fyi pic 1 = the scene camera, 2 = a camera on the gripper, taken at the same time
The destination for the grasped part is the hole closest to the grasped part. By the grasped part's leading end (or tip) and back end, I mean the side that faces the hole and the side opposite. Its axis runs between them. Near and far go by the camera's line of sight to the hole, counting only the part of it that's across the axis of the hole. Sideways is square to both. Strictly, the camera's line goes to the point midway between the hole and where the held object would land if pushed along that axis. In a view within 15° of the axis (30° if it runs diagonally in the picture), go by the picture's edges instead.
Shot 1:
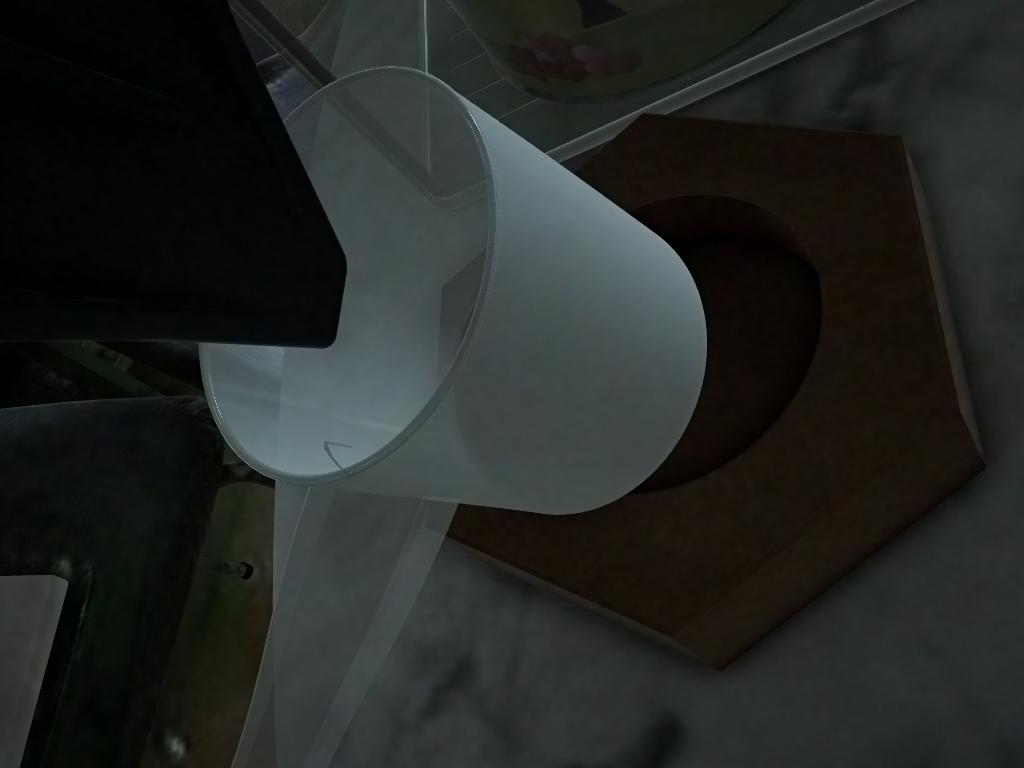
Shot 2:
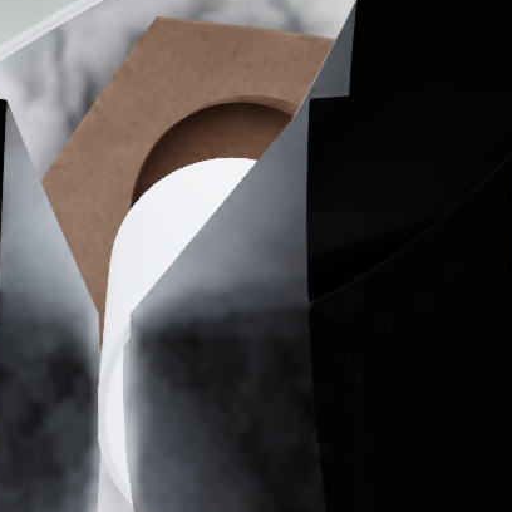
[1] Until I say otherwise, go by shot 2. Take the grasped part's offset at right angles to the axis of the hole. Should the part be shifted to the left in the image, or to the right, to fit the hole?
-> It should be shifted to the right.
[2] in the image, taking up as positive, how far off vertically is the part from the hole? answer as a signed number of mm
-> -9.1 mm
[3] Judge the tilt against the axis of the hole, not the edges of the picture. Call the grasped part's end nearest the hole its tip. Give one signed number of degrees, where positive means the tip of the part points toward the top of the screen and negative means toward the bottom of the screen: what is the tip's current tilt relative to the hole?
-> 15
